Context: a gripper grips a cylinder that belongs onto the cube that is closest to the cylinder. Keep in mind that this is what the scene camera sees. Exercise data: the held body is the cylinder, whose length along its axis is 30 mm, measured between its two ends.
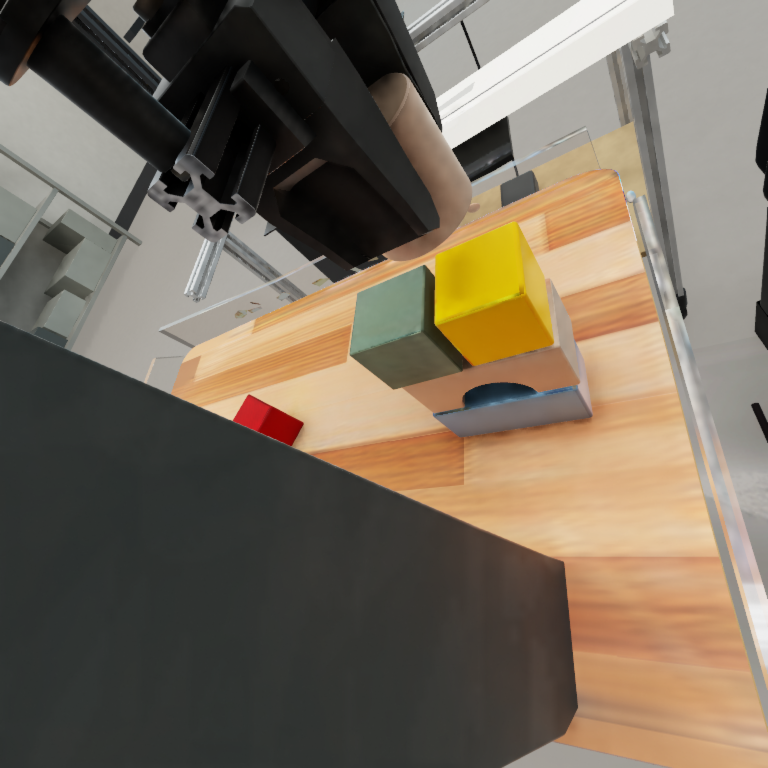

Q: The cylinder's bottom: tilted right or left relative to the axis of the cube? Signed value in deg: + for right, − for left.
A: 1
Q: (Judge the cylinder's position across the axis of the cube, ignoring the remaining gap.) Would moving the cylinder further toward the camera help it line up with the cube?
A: Yes
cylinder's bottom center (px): (423, 217)
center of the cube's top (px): (474, 271)
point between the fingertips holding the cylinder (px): (401, 189)
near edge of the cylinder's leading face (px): (442, 245)
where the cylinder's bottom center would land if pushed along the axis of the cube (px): (464, 274)
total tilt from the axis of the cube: 1°
